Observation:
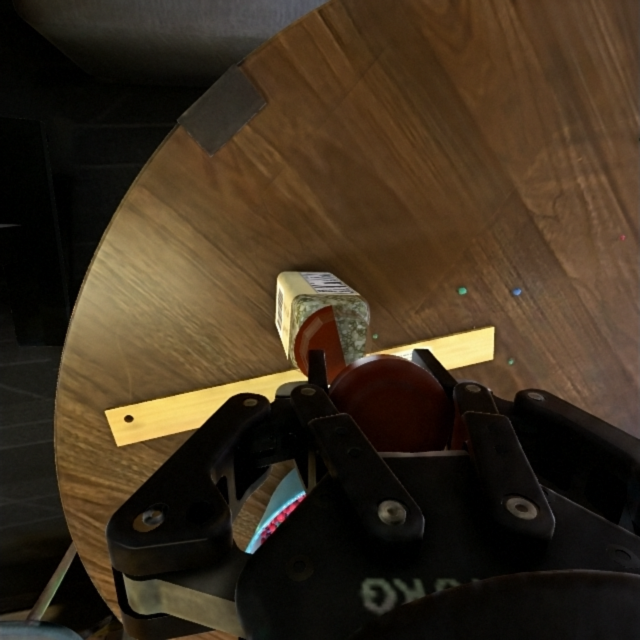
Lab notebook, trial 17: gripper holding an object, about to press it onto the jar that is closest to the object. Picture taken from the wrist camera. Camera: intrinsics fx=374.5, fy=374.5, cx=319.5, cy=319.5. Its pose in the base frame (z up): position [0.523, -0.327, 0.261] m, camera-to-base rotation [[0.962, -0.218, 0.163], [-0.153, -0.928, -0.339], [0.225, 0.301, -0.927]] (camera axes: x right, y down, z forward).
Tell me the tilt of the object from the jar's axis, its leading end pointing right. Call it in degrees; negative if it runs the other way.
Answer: 10

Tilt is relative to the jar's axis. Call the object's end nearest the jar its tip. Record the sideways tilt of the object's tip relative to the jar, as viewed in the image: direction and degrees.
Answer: Right, 10°

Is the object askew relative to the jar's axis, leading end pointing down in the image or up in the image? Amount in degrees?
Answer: 15 degrees down

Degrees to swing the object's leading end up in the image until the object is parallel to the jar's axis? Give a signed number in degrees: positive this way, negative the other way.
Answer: 15

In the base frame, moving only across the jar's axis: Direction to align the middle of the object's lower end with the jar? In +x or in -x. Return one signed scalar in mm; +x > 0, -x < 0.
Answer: -1.3

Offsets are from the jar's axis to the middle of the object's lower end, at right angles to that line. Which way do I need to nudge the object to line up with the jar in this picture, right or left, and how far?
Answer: Left, 2.4 mm

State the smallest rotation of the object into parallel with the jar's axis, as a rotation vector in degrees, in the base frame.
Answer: [16, 8, 0]

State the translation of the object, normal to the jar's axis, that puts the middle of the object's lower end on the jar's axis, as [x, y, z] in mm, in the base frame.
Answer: [-1.3, 6.8, 0.0]

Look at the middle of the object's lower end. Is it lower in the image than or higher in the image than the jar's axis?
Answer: Lower

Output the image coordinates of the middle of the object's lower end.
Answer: [381, 412]

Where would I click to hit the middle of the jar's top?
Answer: [343, 353]

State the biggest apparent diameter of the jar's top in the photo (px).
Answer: 81

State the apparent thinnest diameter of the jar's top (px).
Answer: 71

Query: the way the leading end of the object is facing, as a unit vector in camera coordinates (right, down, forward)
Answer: [-0.04, -0.06, 1.00]

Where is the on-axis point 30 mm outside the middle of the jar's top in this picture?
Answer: [364, 381]

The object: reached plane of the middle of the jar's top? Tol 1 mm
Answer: No

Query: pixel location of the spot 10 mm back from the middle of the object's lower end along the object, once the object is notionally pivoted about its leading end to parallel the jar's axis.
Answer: [392, 428]

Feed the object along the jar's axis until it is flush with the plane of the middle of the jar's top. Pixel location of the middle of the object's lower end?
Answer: [347, 365]
